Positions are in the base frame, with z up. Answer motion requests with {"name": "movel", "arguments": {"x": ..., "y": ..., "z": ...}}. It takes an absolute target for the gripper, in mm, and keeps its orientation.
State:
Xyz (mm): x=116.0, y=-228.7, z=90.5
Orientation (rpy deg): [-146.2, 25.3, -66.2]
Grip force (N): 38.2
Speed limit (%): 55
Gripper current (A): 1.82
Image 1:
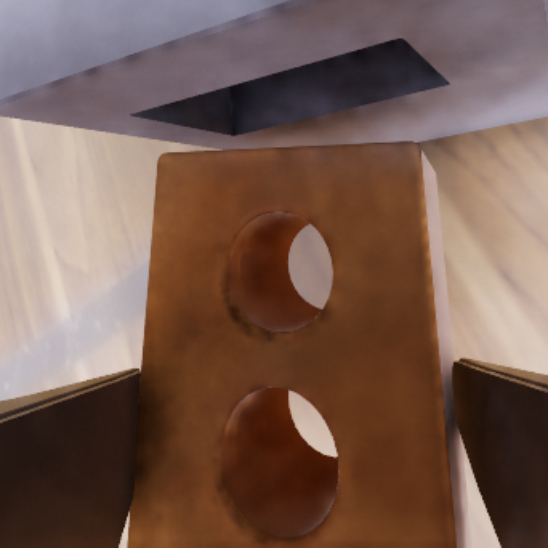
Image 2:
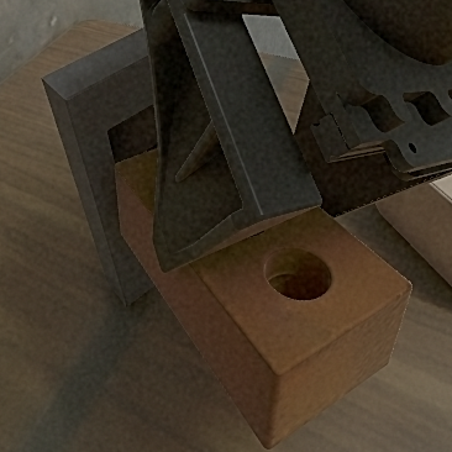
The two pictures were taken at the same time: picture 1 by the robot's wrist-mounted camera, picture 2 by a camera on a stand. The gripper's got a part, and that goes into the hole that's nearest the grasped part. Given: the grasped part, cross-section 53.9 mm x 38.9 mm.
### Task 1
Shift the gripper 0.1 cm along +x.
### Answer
{"name": "movel", "arguments": {"x": 117.0, "y": -228.7, "z": 90.5}}
